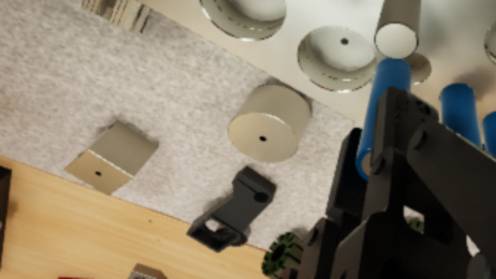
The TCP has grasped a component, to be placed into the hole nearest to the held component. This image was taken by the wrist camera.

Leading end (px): (393, 72)
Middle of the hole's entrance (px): (412, 68)
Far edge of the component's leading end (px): (392, 87)
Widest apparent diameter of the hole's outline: 37 px
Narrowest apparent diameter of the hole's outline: 30 px
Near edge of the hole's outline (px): (414, 53)
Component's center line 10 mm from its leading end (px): (392, 82)
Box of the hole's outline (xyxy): [394, 53, 430, 83]
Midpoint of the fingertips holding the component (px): (387, 135)
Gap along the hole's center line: 3 mm
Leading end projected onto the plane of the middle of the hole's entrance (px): (394, 68)
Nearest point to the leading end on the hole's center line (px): (412, 72)
